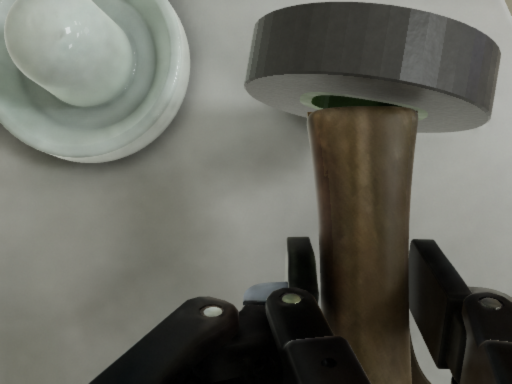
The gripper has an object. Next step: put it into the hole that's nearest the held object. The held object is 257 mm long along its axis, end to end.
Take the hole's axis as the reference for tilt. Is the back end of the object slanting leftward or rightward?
It slants rightward.
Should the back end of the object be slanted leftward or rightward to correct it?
It should be slanted leftward.
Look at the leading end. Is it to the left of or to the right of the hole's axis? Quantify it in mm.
Right, 0.1 mm
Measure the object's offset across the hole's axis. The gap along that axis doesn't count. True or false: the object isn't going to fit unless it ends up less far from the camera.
False
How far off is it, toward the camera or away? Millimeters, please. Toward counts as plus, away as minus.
+21.3 mm
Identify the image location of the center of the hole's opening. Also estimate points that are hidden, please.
[361, 108]
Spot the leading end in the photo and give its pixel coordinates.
[361, 112]
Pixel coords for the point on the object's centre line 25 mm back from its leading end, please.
[362, 192]
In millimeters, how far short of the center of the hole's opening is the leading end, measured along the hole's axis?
5.7 mm
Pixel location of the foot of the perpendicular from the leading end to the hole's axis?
[358, 124]
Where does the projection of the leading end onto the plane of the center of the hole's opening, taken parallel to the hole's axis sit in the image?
[364, 94]
